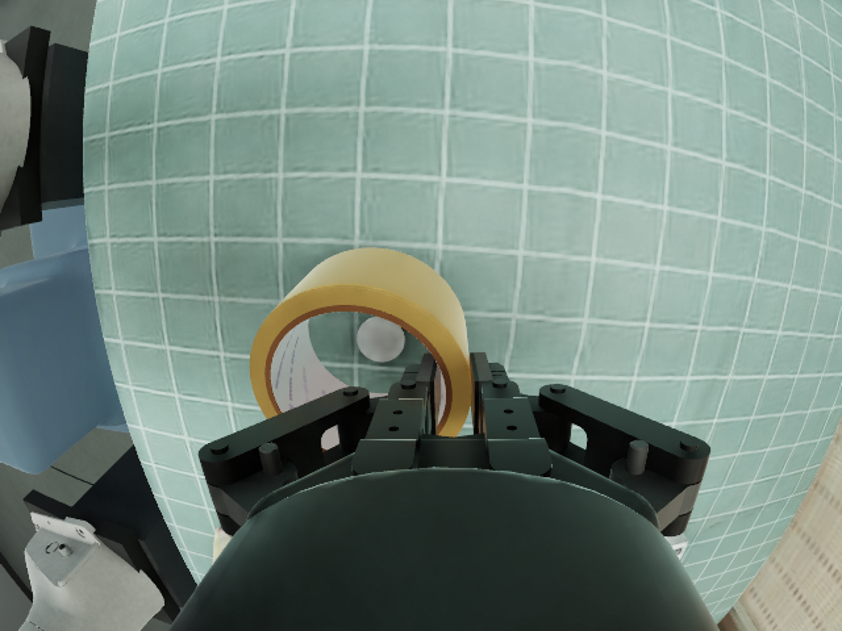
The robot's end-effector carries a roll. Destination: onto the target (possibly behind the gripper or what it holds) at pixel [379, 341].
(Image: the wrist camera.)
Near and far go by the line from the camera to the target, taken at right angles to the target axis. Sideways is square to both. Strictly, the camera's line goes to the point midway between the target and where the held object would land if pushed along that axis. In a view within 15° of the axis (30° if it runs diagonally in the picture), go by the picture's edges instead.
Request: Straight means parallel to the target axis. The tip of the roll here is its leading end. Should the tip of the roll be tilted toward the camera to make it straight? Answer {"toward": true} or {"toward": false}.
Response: {"toward": false}
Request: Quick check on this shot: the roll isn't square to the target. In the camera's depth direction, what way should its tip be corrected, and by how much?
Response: Away from the camera, 7°
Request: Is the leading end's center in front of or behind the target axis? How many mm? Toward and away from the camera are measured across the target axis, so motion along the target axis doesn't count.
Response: in front, 12.2 mm
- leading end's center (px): (375, 335)
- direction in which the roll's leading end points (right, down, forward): [0.06, -0.40, 0.91]
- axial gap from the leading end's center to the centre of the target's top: 24.0 mm
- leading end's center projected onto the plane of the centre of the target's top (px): (381, 321)
